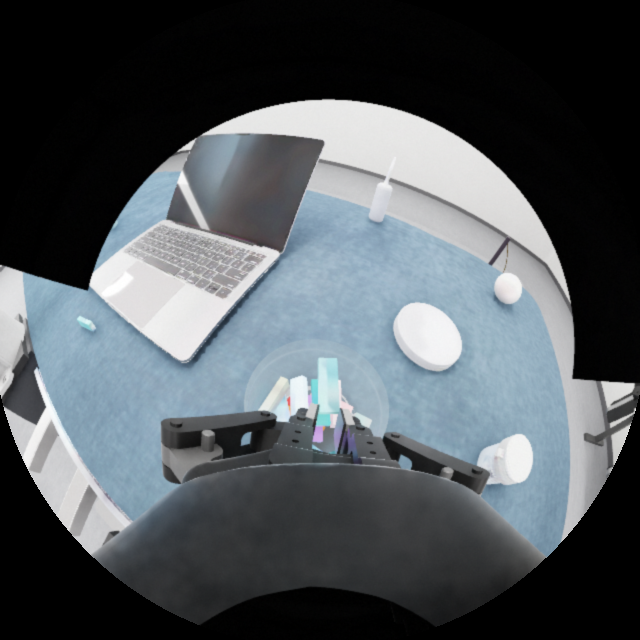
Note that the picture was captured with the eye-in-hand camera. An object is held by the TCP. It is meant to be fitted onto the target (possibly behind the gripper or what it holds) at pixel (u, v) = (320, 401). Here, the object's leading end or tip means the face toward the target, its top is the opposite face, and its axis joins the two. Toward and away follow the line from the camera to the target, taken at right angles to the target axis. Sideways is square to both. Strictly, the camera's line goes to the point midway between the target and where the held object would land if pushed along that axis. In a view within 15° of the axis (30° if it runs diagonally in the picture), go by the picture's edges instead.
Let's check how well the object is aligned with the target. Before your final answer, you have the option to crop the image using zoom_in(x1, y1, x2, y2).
zoom_in(260, 330, 380, 450)
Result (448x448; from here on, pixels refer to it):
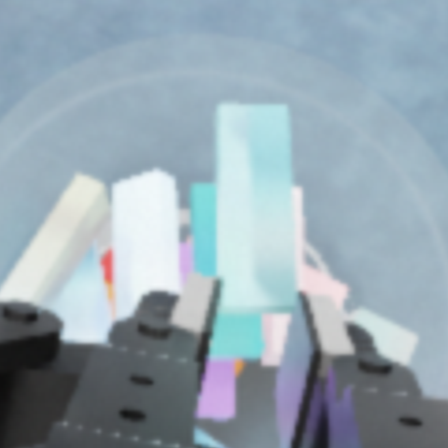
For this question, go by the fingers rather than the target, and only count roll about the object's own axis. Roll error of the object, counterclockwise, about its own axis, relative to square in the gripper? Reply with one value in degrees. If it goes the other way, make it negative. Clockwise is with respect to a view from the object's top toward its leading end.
11
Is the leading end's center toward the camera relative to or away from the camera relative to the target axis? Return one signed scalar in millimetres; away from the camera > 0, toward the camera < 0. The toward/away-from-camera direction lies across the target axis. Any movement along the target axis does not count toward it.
2
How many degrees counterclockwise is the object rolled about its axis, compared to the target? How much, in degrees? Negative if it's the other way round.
-2
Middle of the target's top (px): [227, 266]
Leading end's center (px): [252, 212]
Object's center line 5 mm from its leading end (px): [255, 205]
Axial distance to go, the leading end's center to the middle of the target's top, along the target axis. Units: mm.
Unclear from this far: probably 17 to 38 mm. A closer look would settle it.
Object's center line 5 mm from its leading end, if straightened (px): [256, 203]
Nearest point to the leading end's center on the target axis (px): [247, 222]
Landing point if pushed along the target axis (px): [231, 257]
